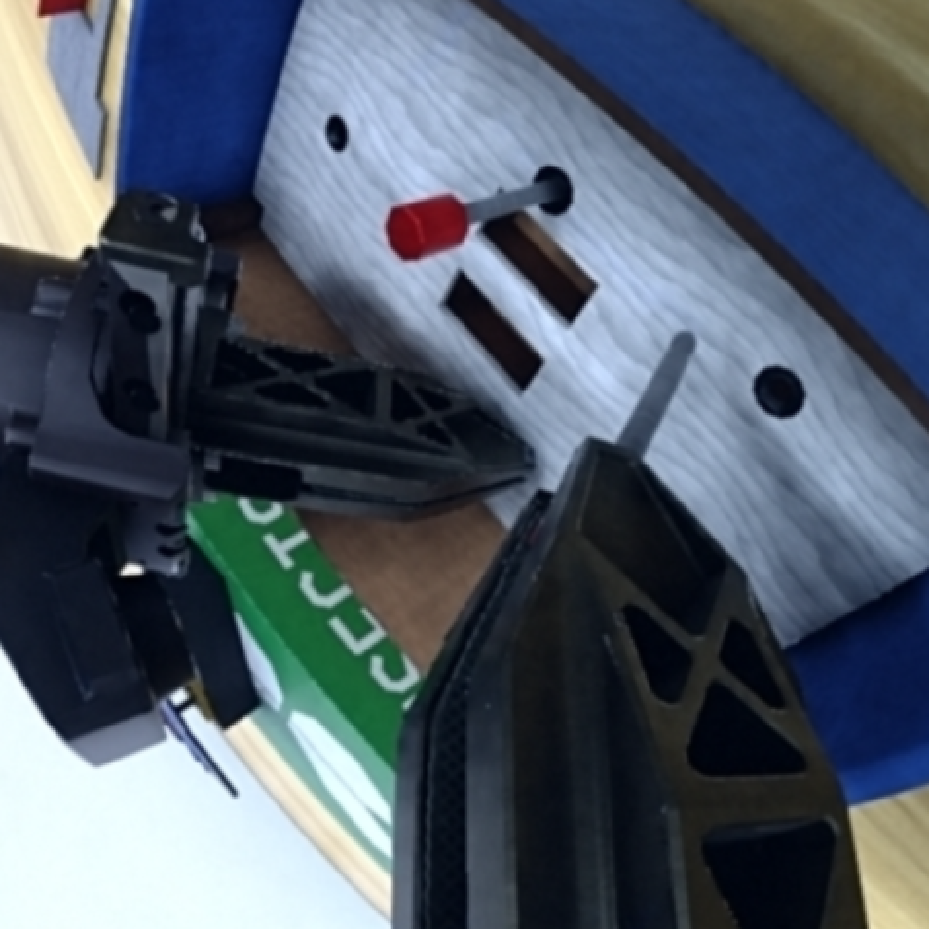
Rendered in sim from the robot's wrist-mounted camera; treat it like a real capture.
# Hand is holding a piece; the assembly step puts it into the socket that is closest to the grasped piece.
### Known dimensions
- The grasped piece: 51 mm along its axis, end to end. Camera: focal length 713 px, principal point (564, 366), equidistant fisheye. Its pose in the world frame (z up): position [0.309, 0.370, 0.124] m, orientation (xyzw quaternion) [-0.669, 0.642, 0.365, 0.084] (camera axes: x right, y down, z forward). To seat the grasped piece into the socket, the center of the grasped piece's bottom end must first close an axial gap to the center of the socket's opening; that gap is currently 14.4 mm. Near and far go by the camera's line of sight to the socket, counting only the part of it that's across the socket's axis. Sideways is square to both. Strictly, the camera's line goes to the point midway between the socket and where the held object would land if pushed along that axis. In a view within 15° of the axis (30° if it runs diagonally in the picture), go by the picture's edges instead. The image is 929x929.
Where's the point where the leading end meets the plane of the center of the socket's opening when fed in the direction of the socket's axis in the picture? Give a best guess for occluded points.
(726, 307)

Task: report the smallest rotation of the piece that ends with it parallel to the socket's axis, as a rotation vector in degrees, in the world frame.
[-14, 7, 0]

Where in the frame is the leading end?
(688, 334)

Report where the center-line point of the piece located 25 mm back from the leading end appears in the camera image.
(644, 421)

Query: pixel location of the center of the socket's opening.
(778, 392)

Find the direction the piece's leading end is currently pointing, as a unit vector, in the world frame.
[0.11, 0.24, -0.96]

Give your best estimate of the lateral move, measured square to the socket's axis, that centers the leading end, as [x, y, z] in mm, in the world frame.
[-14.2, -10.1, 0.0]

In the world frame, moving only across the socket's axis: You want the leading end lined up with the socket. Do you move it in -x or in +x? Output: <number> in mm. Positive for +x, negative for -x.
-14.2

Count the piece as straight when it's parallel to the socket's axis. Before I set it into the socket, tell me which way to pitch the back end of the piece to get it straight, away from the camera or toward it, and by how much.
Away from the camera by 5°

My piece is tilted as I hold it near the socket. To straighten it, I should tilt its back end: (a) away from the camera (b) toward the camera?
a

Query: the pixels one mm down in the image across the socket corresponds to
5.7

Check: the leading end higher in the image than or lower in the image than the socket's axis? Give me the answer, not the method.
higher
